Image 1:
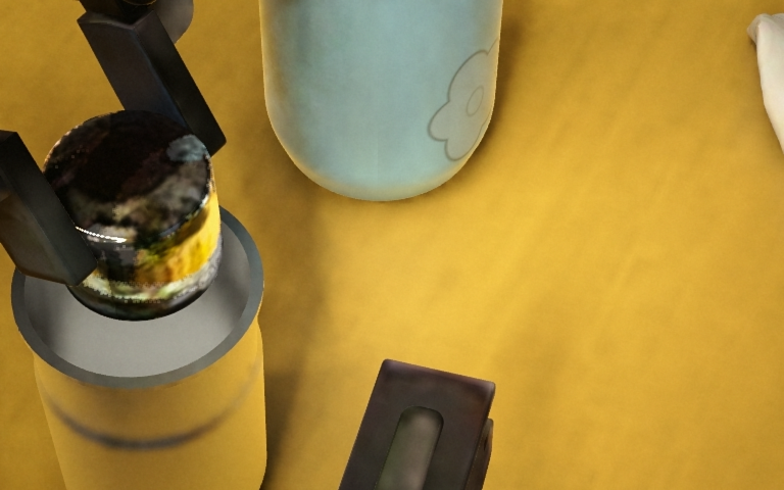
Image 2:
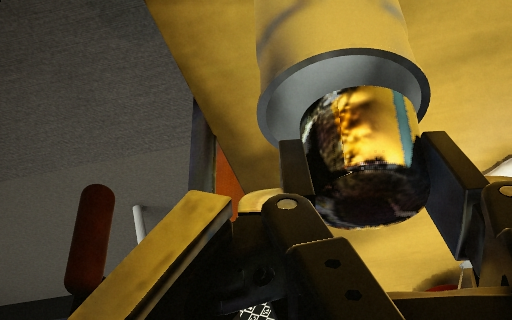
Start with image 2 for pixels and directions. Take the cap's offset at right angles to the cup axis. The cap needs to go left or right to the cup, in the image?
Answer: Left
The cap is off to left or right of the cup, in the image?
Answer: Right
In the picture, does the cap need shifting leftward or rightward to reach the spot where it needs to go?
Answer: It needs shifting leftward.
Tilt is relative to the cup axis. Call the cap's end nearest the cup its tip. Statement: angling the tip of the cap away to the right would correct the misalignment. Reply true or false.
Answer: false
